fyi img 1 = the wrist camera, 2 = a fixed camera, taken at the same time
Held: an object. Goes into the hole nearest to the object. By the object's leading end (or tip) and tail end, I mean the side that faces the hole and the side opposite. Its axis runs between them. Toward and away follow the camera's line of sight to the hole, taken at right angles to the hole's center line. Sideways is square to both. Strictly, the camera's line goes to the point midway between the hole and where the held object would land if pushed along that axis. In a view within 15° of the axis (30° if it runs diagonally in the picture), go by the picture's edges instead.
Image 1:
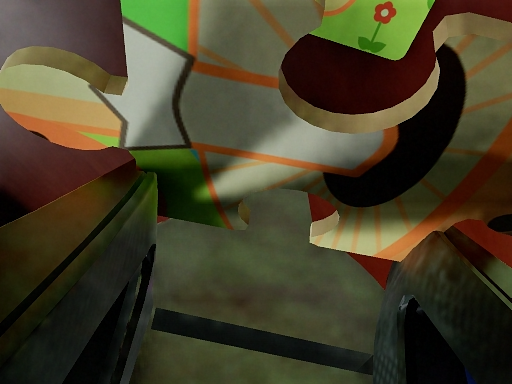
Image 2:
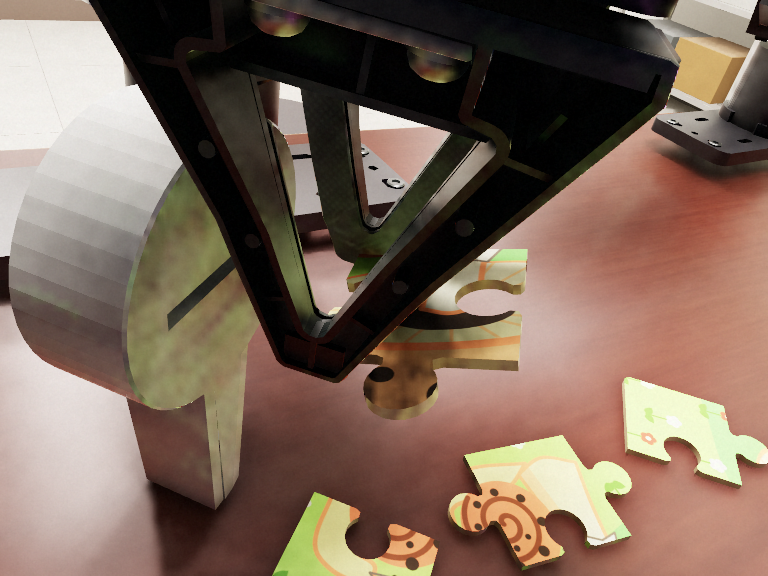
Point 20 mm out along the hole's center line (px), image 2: (309, 297)
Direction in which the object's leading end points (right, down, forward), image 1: [-0.17, 0.49, 0.85]
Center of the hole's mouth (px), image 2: (227, 267)
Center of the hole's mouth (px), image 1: (269, 342)
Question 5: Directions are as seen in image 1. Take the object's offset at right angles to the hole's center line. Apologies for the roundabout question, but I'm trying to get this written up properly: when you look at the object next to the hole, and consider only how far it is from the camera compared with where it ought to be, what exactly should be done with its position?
Move it closer to the camera
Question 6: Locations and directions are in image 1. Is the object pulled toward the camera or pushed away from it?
pushed
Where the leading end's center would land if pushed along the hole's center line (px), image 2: (244, 265)
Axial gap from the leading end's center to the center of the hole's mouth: 24.2 mm
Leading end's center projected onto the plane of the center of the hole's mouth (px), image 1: (232, 314)
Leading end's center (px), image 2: (339, 299)
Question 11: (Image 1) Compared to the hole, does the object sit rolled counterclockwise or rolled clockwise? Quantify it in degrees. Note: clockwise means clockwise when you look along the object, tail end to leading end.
0°
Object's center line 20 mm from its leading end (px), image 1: (314, 156)
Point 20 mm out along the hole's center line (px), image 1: (312, 279)
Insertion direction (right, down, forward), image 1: [-0.31, 0.70, 0.64]
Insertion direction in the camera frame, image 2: [-0.93, -0.33, 0.19]
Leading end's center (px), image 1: (277, 230)
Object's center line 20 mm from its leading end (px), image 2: (426, 300)
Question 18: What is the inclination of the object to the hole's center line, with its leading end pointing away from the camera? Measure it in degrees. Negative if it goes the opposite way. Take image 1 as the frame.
19
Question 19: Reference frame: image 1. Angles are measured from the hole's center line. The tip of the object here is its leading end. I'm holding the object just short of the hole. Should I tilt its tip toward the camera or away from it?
Toward the camera.
